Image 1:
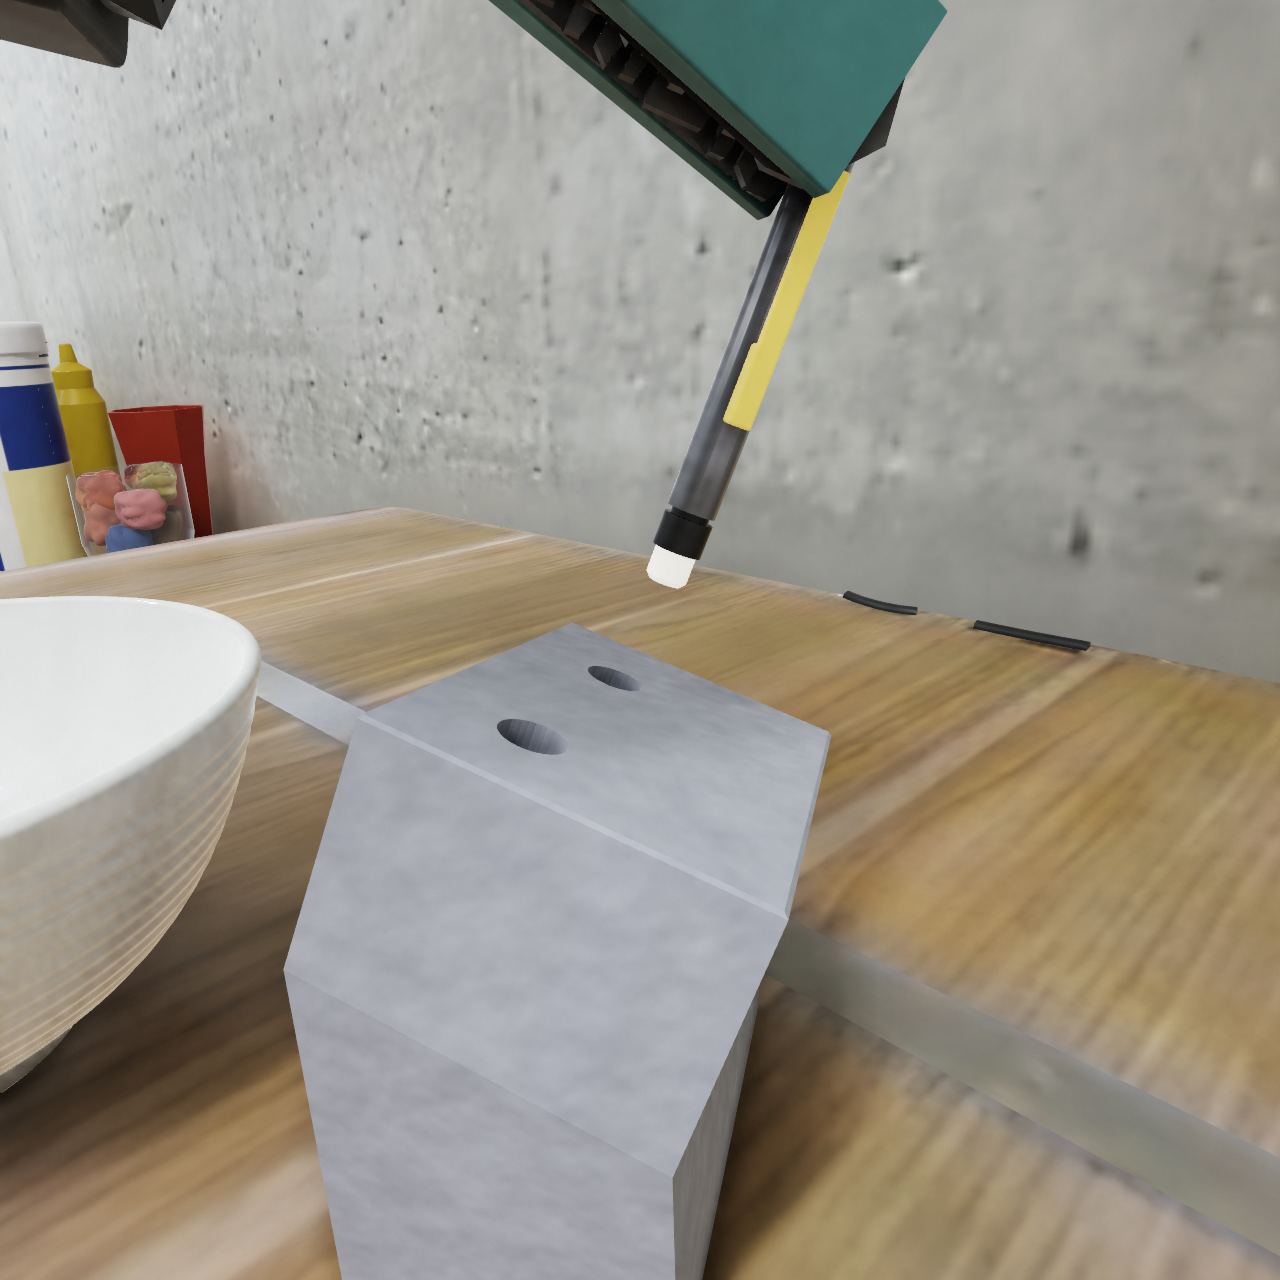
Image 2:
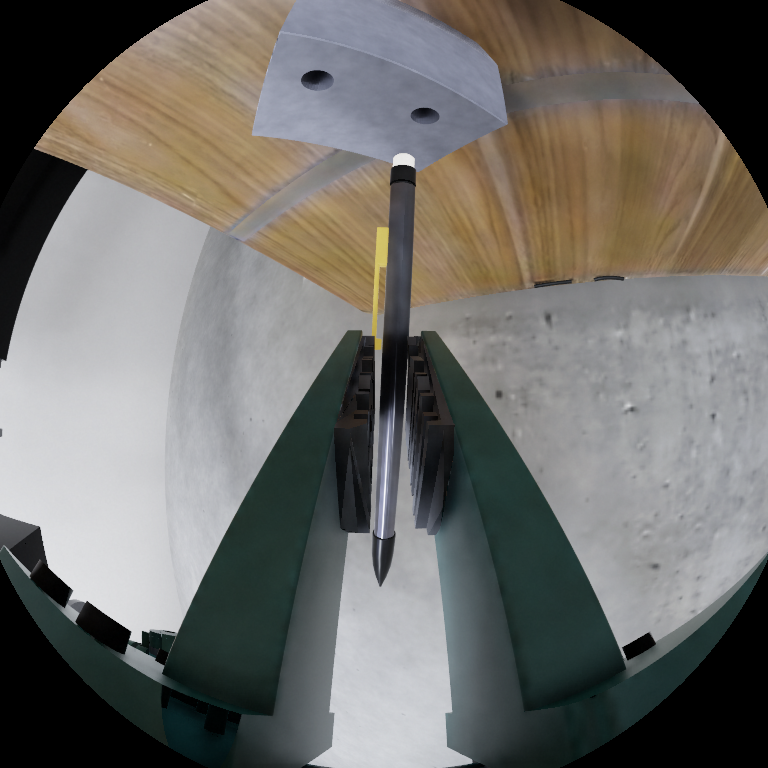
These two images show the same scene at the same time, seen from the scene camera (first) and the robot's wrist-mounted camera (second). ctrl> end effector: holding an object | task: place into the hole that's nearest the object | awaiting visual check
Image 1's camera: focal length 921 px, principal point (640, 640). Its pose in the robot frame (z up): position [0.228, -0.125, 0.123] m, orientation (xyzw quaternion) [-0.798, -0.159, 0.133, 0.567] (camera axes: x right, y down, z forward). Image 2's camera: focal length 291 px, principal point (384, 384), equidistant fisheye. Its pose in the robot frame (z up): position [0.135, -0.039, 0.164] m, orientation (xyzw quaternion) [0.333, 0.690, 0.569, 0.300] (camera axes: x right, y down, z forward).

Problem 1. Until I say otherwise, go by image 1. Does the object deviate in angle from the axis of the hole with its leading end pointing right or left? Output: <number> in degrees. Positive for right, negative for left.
-1

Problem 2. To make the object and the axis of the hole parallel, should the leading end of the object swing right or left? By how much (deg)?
Right, 1°

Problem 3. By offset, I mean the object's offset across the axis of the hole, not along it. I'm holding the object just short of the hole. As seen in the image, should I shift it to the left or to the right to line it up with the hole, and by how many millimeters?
To the left, 2.0 mm

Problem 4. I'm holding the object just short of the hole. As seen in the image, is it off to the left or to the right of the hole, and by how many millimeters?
To the right, 2.0 mm

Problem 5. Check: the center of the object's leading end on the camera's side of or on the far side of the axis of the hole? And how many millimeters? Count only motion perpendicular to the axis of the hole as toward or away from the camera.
Camera's side, 5.7 mm

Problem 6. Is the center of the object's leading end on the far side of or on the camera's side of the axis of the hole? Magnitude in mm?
Camera's side, 5.7 mm

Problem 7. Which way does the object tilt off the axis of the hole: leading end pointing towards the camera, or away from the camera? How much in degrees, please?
Towards, 1°
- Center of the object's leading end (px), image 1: (664, 582)
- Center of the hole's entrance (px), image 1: (614, 678)
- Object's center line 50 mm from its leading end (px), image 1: (796, 238)
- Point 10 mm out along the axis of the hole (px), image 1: (636, 620)
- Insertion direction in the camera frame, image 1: [-0.34, 0.91, 0.25]
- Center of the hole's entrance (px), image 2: (425, 116)
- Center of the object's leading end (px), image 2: (403, 157)
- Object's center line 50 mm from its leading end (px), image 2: (396, 320)
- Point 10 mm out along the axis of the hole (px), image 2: (424, 138)
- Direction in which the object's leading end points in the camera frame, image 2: [0.05, -0.97, -0.22]
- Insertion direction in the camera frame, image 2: [0.06, -0.98, -0.20]
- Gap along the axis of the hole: 18.2 mm
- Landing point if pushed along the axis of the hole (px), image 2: (405, 114)
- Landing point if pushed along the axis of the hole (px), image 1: (623, 693)
